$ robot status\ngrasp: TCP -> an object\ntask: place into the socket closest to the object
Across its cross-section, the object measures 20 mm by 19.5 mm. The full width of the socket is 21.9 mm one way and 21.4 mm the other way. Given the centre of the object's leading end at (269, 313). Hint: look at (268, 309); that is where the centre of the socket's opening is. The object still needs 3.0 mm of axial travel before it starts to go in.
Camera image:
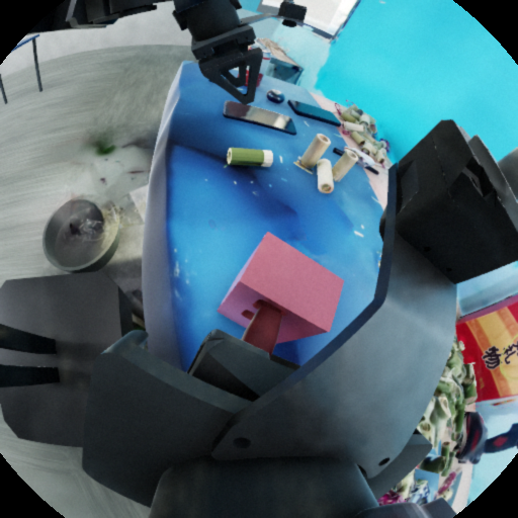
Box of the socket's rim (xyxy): [250, 298, 288, 319]
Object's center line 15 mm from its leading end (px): (261, 332)
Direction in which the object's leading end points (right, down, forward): [0.37, -0.77, 0.53]
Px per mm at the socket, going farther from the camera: 0.5
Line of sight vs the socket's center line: 69°
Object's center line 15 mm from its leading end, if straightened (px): (260, 332)
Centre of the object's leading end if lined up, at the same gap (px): (267, 313)
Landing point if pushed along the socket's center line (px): (271, 309)

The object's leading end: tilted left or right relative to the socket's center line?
Left

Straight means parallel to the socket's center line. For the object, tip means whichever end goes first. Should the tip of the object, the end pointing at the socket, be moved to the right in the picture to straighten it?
Yes

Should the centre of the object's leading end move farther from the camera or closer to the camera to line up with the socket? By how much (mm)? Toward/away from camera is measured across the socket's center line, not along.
2.6 mm farther

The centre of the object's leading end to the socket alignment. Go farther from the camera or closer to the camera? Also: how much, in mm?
2.6 mm farther
